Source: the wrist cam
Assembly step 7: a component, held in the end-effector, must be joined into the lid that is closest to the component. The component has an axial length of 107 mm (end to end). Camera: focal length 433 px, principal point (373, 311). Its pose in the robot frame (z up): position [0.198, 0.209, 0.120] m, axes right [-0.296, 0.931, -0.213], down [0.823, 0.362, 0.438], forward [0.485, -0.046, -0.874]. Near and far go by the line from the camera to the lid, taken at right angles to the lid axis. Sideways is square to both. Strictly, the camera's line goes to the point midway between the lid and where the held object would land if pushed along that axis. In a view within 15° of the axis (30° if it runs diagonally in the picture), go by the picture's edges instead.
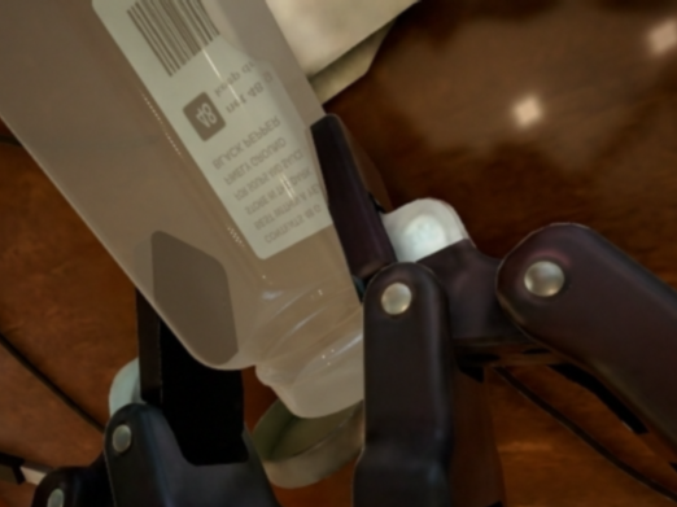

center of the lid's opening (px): (311, 405)
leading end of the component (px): (350, 365)
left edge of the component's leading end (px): (288, 408)
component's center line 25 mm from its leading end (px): (297, 282)
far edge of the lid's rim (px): (300, 383)
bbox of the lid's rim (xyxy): [251, 361, 372, 459]
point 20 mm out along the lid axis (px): (274, 352)
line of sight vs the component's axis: 65°
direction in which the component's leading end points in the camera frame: [0.47, 0.81, 0.35]

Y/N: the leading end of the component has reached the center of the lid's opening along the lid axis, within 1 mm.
no
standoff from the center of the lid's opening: 12 mm
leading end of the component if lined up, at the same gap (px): (289, 374)
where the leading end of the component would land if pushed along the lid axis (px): (373, 401)
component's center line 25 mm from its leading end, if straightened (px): (295, 282)

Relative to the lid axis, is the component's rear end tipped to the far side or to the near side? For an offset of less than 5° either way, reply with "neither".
neither

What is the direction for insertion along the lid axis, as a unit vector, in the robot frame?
[0.67, 0.74, -0.01]

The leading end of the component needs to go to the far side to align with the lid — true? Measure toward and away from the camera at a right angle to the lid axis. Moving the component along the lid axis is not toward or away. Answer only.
yes

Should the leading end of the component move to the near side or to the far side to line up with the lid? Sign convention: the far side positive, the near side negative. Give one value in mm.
22

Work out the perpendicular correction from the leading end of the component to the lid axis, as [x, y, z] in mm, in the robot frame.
[18.1, -16.5, -9.5]
